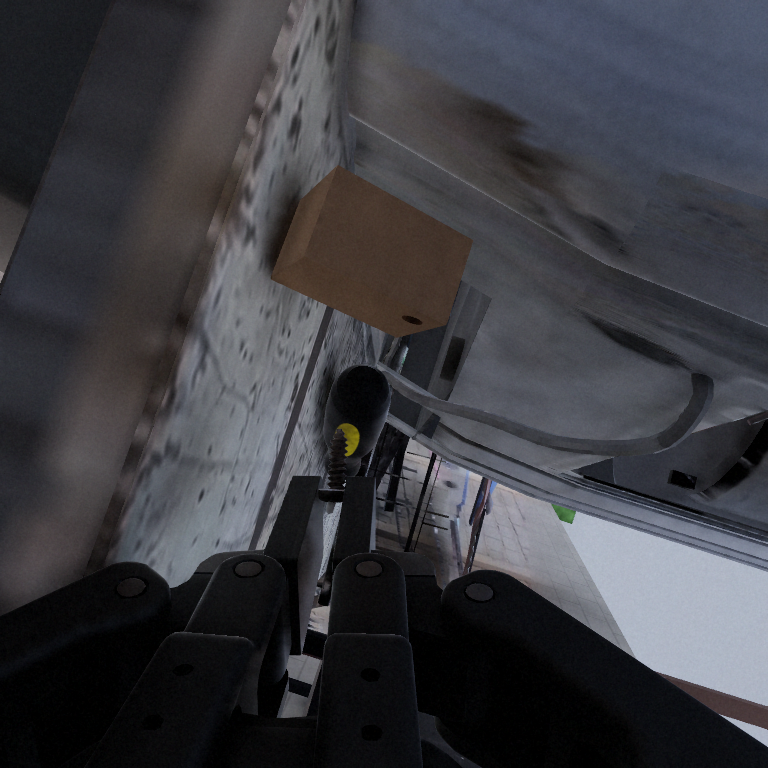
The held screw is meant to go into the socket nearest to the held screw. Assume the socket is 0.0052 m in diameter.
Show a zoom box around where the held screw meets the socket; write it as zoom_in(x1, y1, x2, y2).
zoom_in(210, 270, 490, 550)
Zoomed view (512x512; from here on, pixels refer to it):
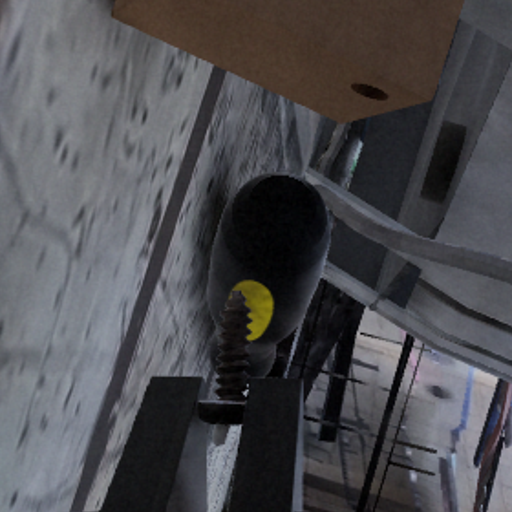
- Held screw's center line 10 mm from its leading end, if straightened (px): (211, 365)

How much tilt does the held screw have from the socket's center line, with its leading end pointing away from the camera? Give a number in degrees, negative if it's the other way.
-1

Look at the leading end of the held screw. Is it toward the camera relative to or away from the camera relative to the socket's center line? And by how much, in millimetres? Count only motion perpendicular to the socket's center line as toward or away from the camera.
2.4 mm away
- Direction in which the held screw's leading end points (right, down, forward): [0.05, -0.98, 0.18]

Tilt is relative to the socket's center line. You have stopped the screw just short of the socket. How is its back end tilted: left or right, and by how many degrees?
Right, 15°

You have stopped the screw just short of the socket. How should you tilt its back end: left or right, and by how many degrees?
Left, 15°
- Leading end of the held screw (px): (236, 290)
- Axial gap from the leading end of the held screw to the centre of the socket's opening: 29.8 mm

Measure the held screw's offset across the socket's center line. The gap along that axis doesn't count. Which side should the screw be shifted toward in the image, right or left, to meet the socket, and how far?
Right, 8.1 mm

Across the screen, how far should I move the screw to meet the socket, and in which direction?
8.1 mm to the right
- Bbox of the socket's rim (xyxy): [350, 83, 388, 100]
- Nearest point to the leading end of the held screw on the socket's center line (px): (298, 308)
